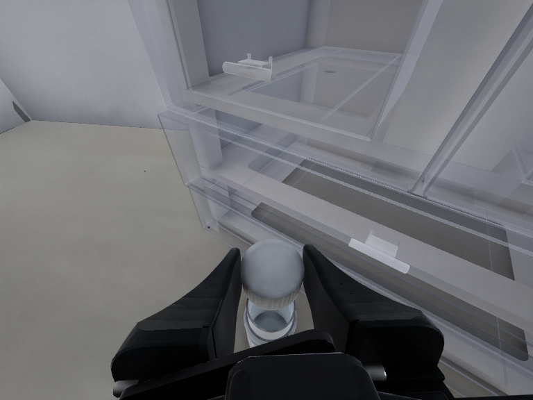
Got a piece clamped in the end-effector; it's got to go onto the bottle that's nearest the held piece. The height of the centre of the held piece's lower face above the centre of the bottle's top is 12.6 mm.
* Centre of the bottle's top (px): (270, 303)
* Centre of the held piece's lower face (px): (271, 279)
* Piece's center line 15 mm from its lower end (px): (272, 267)
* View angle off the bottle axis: 19.7 degrees
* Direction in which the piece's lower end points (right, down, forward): [0.00, 0.71, 0.70]
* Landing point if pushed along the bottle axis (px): (271, 288)
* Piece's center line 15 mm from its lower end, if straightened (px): (272, 267)
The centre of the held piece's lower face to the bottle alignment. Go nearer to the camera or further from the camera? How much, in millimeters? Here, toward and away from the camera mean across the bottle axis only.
Nearer, 9.7 mm
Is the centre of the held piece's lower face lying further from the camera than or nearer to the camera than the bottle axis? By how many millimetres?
Further, 9.7 mm
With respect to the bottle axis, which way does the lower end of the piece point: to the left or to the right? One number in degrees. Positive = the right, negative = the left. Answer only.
0.0
